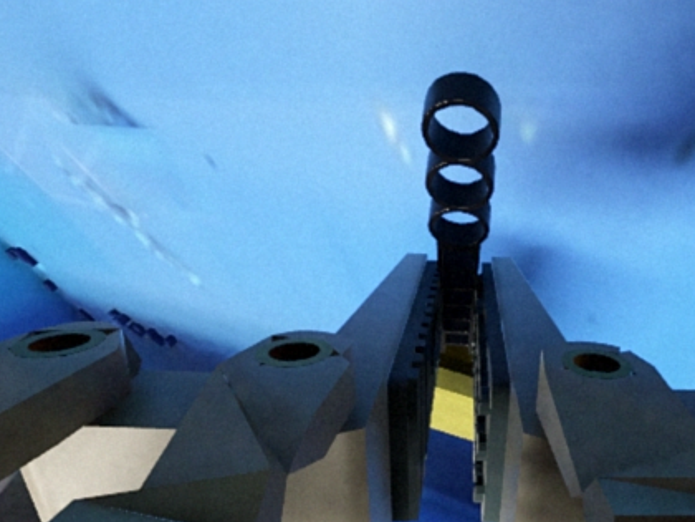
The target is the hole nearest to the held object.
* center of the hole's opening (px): (455, 352)
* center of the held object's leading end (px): (457, 344)
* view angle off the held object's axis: 25.8°
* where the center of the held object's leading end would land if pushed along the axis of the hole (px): (457, 350)
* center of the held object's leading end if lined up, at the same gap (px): (455, 346)

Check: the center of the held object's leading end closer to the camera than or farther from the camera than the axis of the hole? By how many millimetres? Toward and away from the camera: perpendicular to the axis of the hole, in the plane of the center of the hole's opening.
0 mm

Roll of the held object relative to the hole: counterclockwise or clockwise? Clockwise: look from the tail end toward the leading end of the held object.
counterclockwise

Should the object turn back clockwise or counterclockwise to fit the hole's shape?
clockwise

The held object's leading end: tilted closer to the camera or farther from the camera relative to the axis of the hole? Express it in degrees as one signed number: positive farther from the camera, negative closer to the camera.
-2.4
